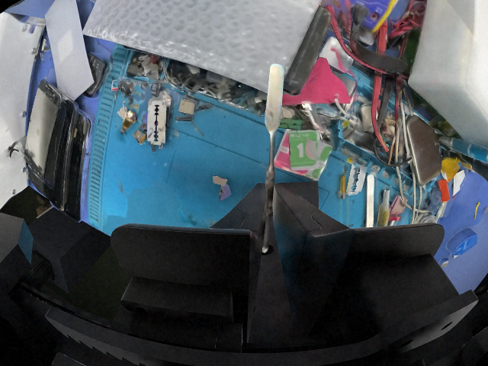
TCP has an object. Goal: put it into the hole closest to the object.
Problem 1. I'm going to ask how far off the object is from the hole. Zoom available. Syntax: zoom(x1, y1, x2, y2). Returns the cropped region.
zoom(220, 200, 320, 300)
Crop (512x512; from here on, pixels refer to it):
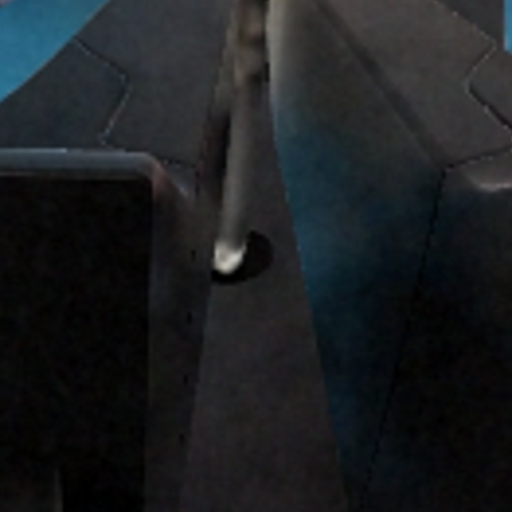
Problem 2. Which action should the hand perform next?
Swing the object's back end 11 deg left and 6 deg away from the camera, pivoting on its leading end. Shift the object 2.1 mm away from the camera. Then push it straight in.
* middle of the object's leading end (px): (225, 262)
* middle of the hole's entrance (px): (232, 256)
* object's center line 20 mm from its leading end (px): (237, 129)
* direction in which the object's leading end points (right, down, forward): [-0.01, 0.89, 0.45]
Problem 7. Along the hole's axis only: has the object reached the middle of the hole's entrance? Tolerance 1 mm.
yes
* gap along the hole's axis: 1.0 mm
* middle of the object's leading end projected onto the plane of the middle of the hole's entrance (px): (226, 268)
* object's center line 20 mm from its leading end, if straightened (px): (201, 121)
